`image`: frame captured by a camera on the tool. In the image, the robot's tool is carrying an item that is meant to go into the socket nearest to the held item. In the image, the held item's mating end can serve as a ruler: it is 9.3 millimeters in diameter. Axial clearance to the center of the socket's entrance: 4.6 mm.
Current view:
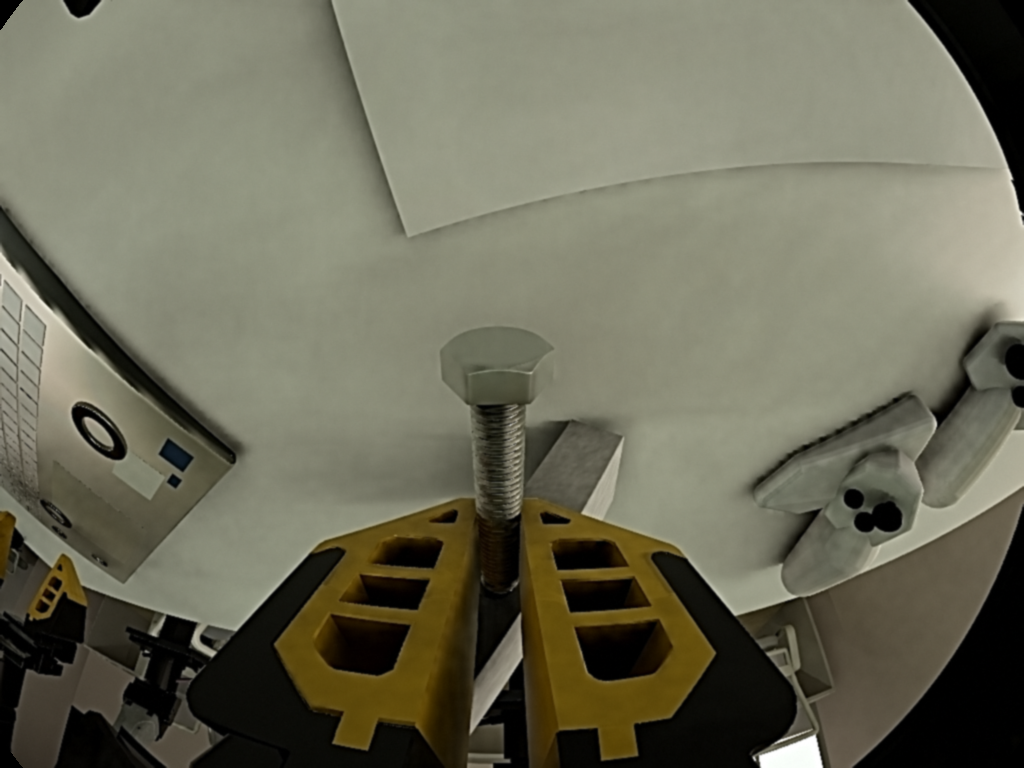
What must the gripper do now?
Swing the item's rear end 5 degrees to the left and 7 degrees nearer to the camera, pivoting on its leading end. Shift the item 1.2 mm to the left and 2.2 mm further from the camera. Then guide it straight in.

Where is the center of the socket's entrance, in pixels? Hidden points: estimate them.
(495, 581)

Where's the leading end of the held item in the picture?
(500, 579)

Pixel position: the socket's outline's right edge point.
(515, 577)

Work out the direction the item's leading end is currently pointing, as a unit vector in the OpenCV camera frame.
[-0.01, 0.87, 0.50]

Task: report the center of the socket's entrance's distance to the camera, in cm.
11.2 cm

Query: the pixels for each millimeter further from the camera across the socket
3.4

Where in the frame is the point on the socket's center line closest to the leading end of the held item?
(494, 573)

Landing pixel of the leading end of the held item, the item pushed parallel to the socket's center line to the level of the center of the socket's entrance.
(501, 587)
